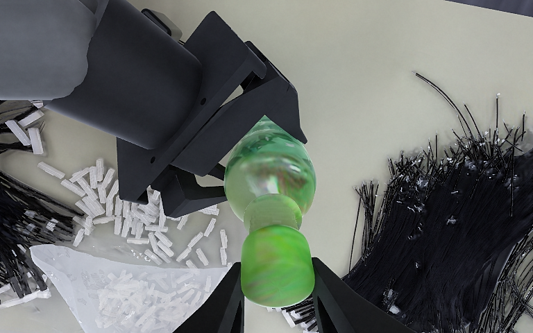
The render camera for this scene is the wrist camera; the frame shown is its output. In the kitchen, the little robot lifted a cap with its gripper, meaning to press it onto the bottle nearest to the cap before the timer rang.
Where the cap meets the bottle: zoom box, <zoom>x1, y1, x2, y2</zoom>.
<zoom>210, 220, 320, 330</zoom>
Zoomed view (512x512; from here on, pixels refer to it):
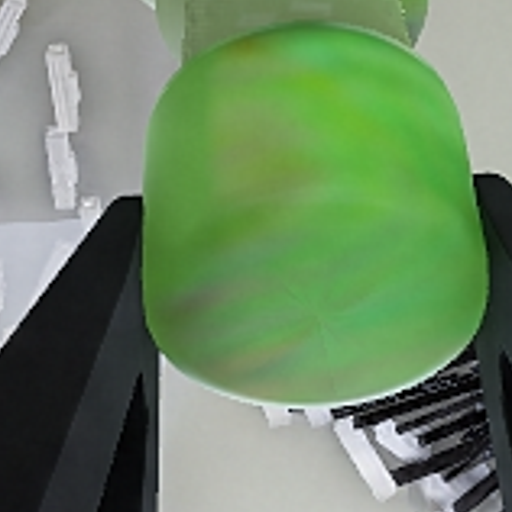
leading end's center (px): (302, 133)
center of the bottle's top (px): (299, 101)
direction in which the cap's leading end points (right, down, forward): [-0.04, -0.51, 0.86]
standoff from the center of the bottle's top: 5.6 mm
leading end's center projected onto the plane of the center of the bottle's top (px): (299, 95)
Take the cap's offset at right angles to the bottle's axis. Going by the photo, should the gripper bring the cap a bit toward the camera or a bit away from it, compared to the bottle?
A bit away from the camera, 0.7 mm.
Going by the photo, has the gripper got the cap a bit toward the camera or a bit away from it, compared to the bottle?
A bit toward the camera, 0.7 mm.
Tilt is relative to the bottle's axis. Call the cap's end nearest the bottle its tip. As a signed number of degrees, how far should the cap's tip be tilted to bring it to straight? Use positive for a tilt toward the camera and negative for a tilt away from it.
-8°
